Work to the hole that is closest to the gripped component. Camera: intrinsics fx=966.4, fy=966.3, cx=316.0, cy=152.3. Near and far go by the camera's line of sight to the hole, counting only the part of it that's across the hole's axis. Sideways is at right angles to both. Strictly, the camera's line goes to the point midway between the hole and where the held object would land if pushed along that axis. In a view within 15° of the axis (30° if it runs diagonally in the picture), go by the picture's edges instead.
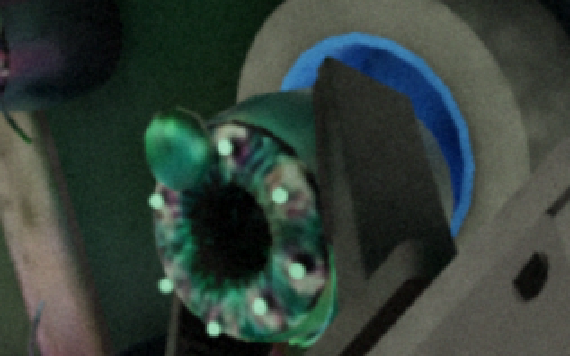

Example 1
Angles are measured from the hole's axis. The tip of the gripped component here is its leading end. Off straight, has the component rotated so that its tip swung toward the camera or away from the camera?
Away from the camera
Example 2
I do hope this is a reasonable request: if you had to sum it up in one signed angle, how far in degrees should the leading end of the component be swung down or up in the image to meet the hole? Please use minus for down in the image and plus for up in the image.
+5°
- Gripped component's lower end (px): (361, 193)
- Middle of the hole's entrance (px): (366, 154)
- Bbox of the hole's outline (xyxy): [281, 44, 462, 258]
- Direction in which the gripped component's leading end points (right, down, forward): [0.57, -0.13, 0.81]
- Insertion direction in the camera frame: [0.61, -0.25, 0.75]
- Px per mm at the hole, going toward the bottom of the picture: 4.2
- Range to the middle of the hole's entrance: 23.2 cm
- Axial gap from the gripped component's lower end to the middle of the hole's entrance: 0.0096 m
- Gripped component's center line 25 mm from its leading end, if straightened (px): (293, 226)
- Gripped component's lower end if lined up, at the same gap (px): (342, 164)
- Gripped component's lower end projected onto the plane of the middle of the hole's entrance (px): (384, 181)
